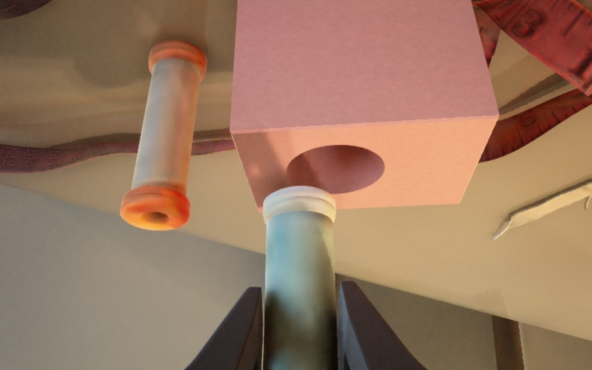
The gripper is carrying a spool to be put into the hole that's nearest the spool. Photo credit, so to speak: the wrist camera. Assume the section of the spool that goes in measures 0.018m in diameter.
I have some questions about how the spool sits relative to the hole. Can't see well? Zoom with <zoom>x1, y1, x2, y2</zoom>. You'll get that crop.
<zoom>120, 40, 450, 370</zoom>
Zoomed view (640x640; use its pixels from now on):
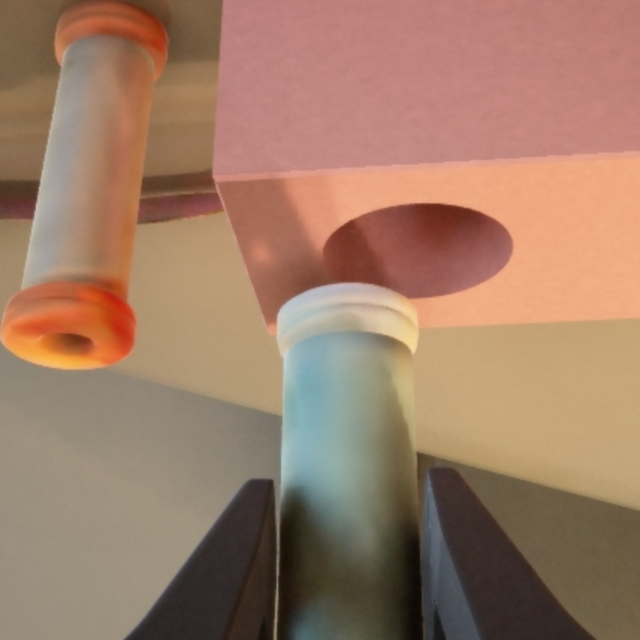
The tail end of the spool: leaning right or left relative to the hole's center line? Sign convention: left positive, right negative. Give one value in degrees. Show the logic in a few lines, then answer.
Leading end at (347, 311)
30 mm back along its center line: (348, 544)
If it were straight, that would be at (350, 544)
The difference has a component of 2.2 px left
At about 8.68 px/mm, that's 2.2 / 8.68 = 0.3 mm
Its tail end leans asin(0.3 / 30) = 1° that way, so its leading end points right
Final answer: 1
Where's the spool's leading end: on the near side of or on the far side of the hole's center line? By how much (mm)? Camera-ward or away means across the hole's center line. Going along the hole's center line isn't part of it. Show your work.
Leading end at (347, 311), hole at (417, 255)
Gap along the axis ≈ 2.8 mm
Pushed straight in, it lands at (347, 292)
Its miss has a component of 34.6 px to the far side
Scale that way ≈ 3.8 px/mm
Offset = 34.6 / 3.8 = 9.1 mm
Final answer: 9.1 mm to the far side
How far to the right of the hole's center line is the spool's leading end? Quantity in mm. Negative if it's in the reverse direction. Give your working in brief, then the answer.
Leading end at (347, 311), hole at (417, 255)
Gap along the axis ≈ 2.8 mm
Pushed straight in, it lands at (347, 292)
Its miss has a component of 71.3 px left
Scale that way ≈ 7.9 px/mm
Offset = 71.3 / 7.9 = 9.0 mm
Final answer: -9.0
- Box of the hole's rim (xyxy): [322, 203, 513, 298]
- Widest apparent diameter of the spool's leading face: 139 px
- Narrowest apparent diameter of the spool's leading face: 62 px
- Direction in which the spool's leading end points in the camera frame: [0.00, -0.88, 0.47]
